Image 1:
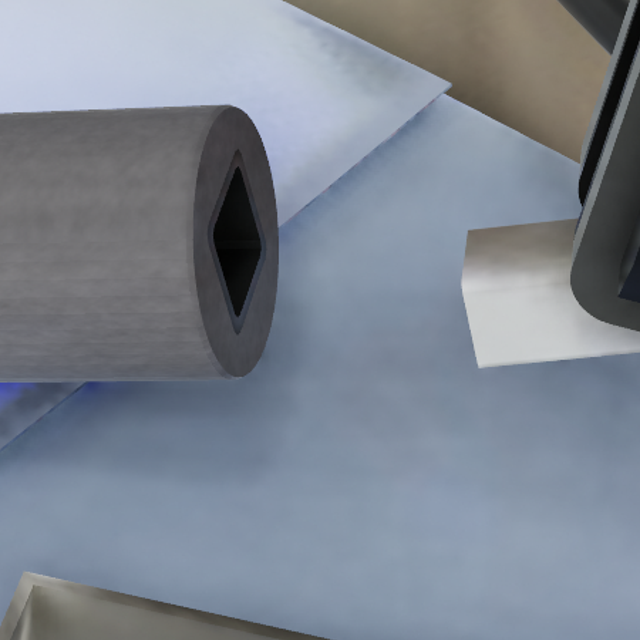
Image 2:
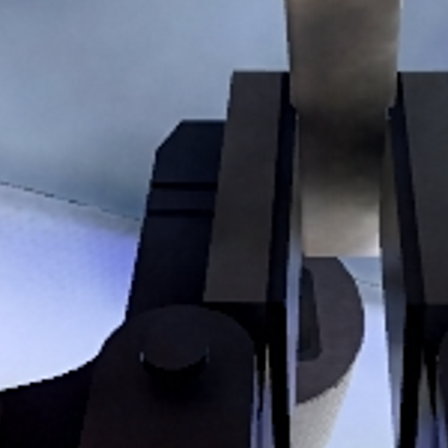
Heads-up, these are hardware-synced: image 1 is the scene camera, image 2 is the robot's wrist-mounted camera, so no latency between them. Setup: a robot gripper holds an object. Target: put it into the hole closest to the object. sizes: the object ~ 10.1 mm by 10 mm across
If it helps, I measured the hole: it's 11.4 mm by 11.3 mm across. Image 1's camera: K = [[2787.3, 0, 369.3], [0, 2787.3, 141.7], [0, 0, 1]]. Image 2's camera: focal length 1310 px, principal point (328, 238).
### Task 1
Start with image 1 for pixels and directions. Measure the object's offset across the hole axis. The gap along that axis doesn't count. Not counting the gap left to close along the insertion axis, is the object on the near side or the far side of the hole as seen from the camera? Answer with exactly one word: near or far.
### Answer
near
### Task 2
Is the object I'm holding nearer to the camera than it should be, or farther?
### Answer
It's nearer than it should be.
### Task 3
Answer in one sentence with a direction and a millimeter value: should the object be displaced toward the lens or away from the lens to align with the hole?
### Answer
It should be displaced 5 mm away from the lens.
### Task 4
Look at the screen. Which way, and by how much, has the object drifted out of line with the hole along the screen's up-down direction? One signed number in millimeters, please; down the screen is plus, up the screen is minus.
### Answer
+6 mm
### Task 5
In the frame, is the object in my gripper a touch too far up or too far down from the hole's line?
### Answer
down
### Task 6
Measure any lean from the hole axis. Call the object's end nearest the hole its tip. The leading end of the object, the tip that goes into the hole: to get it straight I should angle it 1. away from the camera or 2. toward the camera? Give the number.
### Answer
1
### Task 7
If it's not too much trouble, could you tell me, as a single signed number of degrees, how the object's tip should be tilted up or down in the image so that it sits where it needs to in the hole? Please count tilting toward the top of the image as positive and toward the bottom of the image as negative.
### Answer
+5°
